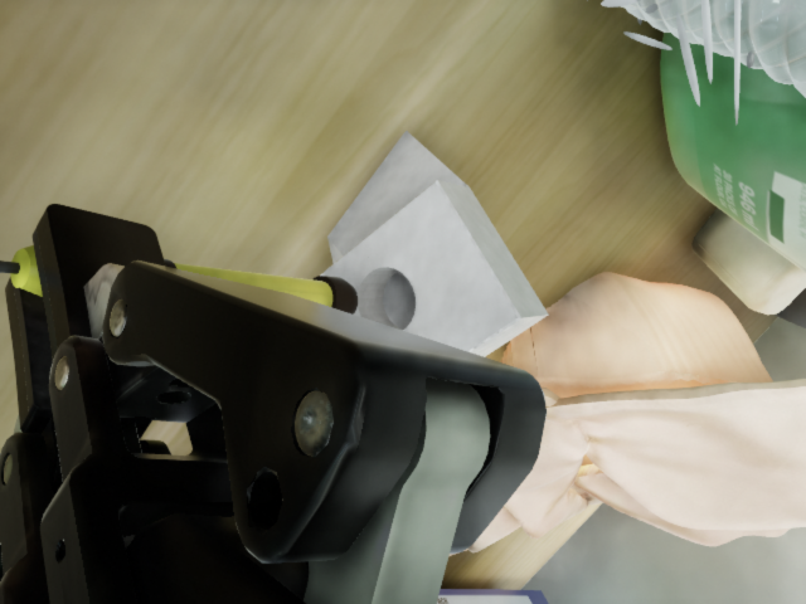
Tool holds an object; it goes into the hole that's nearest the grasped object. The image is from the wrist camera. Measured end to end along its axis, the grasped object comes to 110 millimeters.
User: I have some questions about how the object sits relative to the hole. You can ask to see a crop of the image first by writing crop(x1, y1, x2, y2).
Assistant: crop(260, 180, 470, 390)
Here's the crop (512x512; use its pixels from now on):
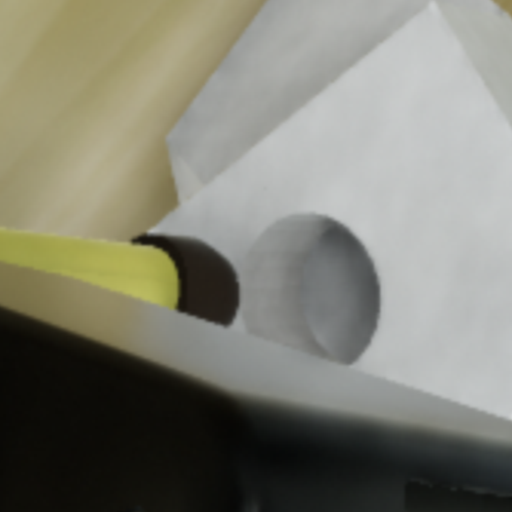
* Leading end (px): [205, 295]
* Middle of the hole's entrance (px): [308, 295]
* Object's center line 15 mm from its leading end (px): [109, 280]
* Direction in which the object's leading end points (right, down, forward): [0.60, 0.10, 0.79]
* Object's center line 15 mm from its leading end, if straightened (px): [124, 298]
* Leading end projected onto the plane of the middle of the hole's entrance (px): [234, 294]
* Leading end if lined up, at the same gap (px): [281, 296]
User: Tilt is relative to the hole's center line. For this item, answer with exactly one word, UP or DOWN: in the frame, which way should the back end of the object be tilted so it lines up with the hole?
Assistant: DOWN
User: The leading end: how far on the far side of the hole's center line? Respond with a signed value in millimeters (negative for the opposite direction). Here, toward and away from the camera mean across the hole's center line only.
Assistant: 9.7
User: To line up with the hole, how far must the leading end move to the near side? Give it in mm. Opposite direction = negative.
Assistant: 9.7
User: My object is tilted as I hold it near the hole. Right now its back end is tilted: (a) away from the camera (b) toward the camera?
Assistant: a
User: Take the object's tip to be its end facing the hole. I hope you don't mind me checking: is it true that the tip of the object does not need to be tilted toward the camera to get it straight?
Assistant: Yes
